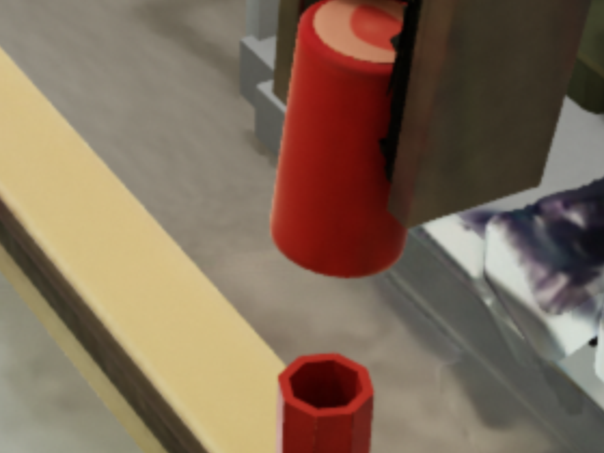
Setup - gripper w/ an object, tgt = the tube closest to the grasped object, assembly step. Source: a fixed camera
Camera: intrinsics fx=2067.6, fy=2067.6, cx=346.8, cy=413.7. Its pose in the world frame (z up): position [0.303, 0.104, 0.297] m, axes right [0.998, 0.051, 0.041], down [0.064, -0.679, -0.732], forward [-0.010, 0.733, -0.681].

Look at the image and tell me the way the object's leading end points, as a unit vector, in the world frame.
[-0.10, -0.01, -0.99]

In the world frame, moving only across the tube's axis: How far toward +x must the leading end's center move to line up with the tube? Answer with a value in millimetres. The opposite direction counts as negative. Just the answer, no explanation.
-0.5

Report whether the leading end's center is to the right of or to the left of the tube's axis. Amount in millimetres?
0.5 mm right

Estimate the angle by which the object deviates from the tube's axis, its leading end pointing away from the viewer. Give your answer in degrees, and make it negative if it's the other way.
0

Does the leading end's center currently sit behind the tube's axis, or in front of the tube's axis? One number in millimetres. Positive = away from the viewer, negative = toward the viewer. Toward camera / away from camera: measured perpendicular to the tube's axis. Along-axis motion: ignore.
-0.4

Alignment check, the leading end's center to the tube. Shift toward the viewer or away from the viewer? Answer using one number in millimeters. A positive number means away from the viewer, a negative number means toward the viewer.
+0.4

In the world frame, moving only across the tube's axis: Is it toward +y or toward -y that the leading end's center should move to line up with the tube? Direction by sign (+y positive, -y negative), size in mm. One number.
+0.4

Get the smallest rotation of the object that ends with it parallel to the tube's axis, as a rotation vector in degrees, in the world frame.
[1, -6, 0]

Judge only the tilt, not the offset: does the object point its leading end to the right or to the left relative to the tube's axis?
Left

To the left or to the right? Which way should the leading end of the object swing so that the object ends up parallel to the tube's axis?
Right

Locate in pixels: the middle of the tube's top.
[326, 384]

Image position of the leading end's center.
[336, 236]

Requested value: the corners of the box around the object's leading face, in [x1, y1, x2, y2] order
[269, 195, 404, 280]

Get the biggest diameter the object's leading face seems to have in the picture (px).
136

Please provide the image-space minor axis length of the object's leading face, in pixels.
83

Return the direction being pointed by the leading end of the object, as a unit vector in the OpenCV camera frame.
[-0.14, 0.73, 0.67]

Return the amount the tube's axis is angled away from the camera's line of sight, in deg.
48

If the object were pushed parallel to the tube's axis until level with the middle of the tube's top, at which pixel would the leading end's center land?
[329, 386]

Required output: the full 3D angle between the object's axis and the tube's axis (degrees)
6

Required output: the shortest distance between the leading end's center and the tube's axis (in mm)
0.6
